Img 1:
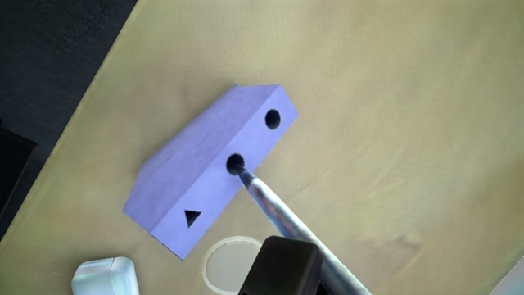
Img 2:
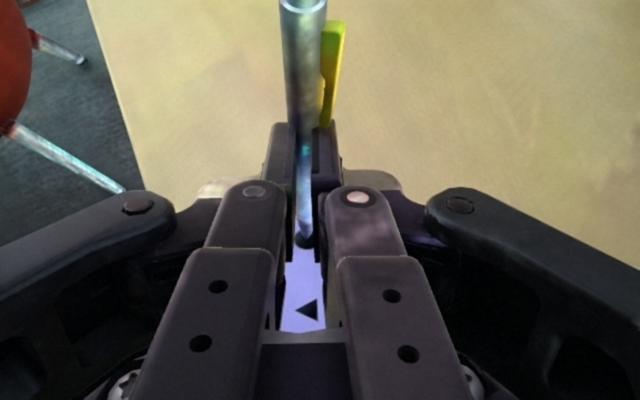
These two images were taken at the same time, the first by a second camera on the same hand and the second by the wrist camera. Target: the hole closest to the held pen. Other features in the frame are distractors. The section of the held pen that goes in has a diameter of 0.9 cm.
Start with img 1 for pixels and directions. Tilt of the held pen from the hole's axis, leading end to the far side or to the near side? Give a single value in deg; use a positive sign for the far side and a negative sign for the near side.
+11
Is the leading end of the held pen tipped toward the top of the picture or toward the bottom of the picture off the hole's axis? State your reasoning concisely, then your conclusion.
Leading end at (235, 164)
50 mm back along its center line: (275, 210)
If it were straight, that would be at (303, 182)
The difference has a component of 33.8 px toward the bottom of the picture
At about 2.44 px/mm, that's 33.8 / 2.44 = 13.9 mm
Its tail end leans asin(13.9 / 50) = 16° that way, so its leading end points toward the top of the picture
=> up
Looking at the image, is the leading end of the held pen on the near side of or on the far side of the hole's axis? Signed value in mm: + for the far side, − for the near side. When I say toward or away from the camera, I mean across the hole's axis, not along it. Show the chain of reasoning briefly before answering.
Img 1: leading end at (235, 164), hole at (235, 164)
Img 2: leading end at (306, 238), hole at (307, 239)
Let g be the gap along the axis, d the offset away from img 1's camera, and s the offset downward in img 1
s ≈ 0.3 mm
In img 1 it looks 0.2 mm out along the axis: 0.59 g + 0.81 d = 0.2
In img 2 it looks -0.3 mm across the axis (right is positive): 0.84 d + 0.54 s = -0.3
Solving: g = 1.1 mm, d = -0.5 mm
=> -0.5
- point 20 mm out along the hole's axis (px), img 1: (258, 170)
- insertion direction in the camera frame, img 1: [-0.63, -0.10, 0.77]
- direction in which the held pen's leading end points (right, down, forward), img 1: [-0.39, -0.32, 0.86]
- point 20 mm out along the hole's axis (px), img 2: (307, 208)
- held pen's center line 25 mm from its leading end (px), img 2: (306, 216)
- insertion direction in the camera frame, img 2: [-0.03, 0.70, 0.71]
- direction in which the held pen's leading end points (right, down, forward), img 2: [-0.02, 0.42, 0.91]
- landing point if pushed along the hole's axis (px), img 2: (306, 240)
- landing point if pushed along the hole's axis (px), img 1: (234, 164)
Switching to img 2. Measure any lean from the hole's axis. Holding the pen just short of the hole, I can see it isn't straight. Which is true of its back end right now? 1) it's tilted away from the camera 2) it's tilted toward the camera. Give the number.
2
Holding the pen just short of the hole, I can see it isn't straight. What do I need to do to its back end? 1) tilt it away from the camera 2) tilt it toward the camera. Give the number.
1
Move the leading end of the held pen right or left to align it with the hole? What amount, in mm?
right, 0.3 mm
